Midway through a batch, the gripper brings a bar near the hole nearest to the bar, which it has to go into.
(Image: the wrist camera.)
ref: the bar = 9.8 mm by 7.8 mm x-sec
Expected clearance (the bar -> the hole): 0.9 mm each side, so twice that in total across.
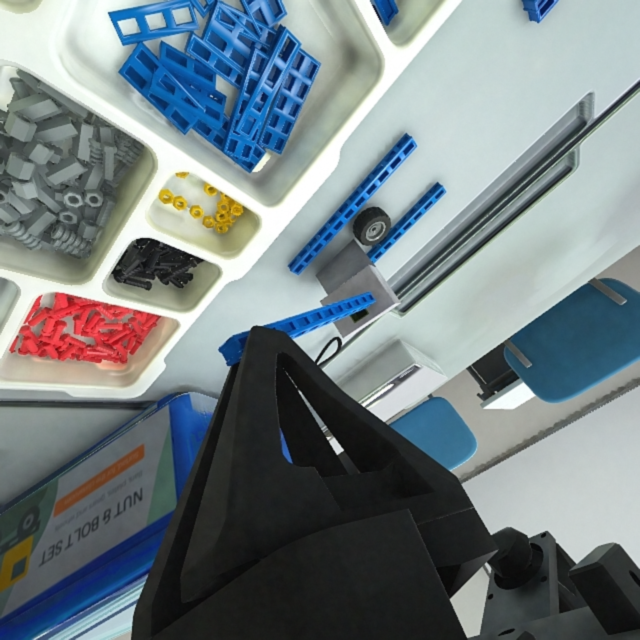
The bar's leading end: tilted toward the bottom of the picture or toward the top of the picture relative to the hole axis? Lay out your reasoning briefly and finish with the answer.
Leading end at (367, 299)
50 mm back along its center line: (334, 312)
If it were straight, that would be at (344, 301)
The difference has a component of 10.2 px toward the bottom of the picture
At about 1.82 px/mm, that's 10.2 / 1.82 = 5.6 mm
Its back end leans asin(5.6 / 50) = 6° that way, so its leading end points toward the top of the picture
Answer: Up
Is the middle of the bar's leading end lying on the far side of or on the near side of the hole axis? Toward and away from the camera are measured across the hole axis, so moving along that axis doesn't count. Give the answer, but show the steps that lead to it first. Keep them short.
Leading end at (367, 299), hole at (357, 312)
Gap along the axis ≈ 11.4 mm
Pushed straight in, it lands at (371, 299)
Its miss has a component of 15.3 px to the near side
Scale that way ≈ 1.34 px/mm
Offset = 15.3 / 1.34 = 11.4 mm
Answer: Near side
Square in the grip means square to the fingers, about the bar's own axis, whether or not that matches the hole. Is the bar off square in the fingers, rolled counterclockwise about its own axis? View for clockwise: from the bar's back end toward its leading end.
No
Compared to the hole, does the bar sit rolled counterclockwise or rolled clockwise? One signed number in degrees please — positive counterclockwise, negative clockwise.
-1
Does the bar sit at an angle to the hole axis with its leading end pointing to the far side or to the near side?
Near side
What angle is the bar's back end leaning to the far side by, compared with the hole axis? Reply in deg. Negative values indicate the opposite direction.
8
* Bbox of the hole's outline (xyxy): [348, 302, 367, 322]
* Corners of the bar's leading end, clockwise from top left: (359, 299), (370, 291), (376, 300), (365, 308)
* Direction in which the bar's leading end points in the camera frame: [0.50, -0.19, 0.84]
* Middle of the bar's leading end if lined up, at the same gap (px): (353, 313)
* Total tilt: 10°
